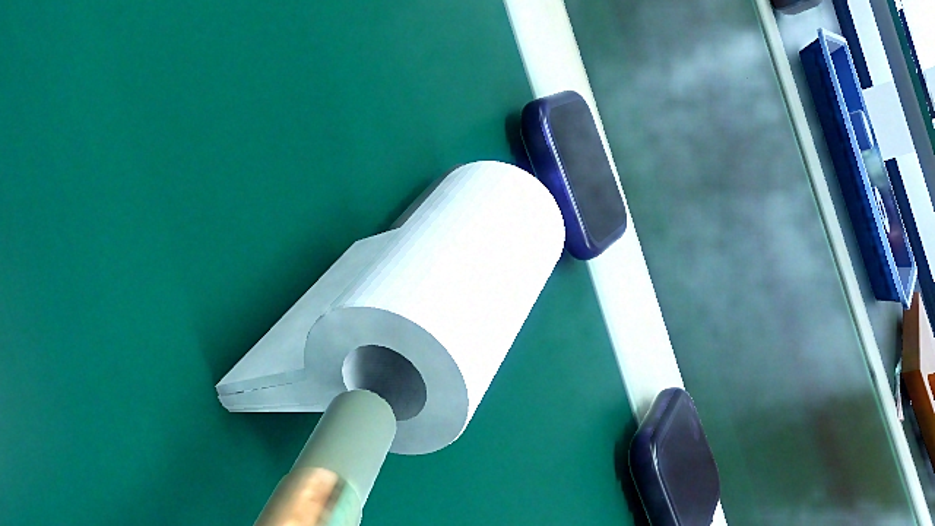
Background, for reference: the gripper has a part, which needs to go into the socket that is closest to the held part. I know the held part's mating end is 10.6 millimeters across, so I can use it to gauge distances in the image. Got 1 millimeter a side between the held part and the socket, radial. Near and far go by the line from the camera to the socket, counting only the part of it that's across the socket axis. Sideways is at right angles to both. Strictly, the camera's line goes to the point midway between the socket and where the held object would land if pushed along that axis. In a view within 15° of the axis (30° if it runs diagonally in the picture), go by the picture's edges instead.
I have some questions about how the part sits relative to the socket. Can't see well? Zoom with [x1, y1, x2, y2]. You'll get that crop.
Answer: [230, 256, 500, 526]
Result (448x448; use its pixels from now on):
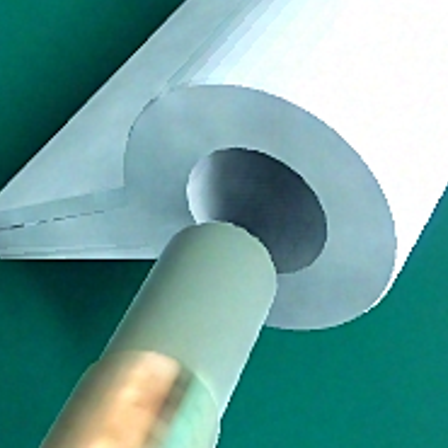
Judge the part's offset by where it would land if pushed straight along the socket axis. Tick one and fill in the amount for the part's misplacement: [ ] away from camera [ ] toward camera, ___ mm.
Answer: Away from camera, 3.5 mm
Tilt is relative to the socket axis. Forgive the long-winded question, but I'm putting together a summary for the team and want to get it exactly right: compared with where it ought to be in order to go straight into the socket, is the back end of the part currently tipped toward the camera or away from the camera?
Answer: Toward
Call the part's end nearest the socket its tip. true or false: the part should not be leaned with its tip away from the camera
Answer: true
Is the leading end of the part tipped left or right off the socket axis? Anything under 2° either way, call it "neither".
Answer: left
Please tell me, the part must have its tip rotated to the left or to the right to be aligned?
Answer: To the right.
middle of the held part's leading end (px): (223, 264)
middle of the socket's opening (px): (256, 212)
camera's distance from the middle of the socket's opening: 12.2 cm
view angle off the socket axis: 46°
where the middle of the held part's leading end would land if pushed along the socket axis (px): (242, 238)
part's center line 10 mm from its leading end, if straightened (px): (166, 346)
